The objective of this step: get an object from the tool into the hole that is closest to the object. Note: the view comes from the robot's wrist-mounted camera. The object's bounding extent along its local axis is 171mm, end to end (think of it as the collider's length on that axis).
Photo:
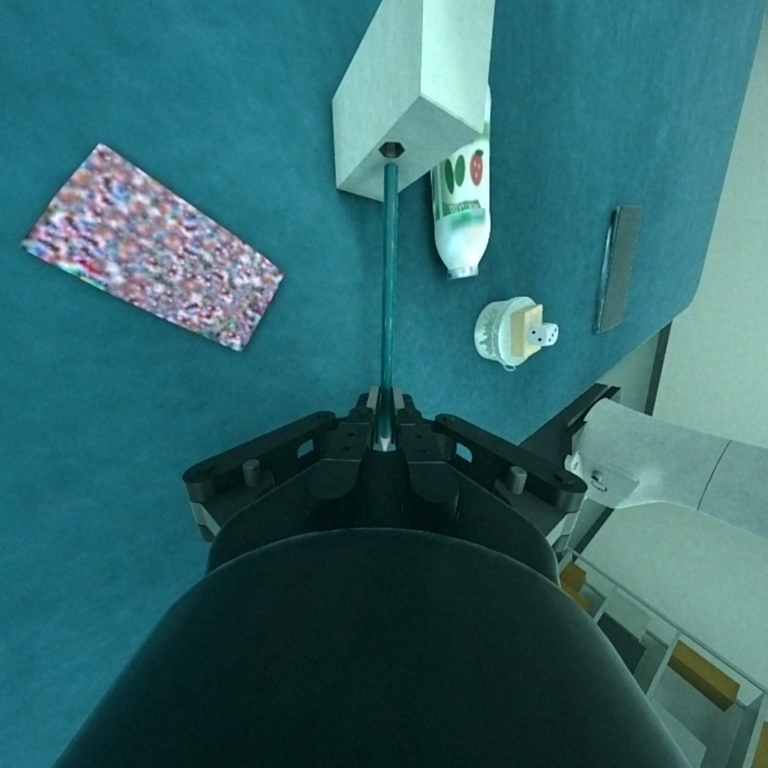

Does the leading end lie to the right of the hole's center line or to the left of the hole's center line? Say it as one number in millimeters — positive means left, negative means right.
0

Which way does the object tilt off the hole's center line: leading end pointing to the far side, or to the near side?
Near side

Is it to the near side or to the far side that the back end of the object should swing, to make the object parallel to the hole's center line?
Near side

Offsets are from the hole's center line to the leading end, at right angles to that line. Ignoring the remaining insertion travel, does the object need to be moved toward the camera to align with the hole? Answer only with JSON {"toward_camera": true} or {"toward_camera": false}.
{"toward_camera": true}
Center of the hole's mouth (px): [391, 150]
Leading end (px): [391, 165]
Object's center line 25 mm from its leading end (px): [390, 222]
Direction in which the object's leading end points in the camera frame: [0.02, -0.95, -0.31]
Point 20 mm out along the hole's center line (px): [391, 199]

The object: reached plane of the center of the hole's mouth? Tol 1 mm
No
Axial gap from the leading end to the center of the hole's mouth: 3 mm
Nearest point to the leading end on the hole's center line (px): [391, 158]
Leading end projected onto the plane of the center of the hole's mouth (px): [391, 157]
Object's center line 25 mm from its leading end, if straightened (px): [391, 222]
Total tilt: 2°
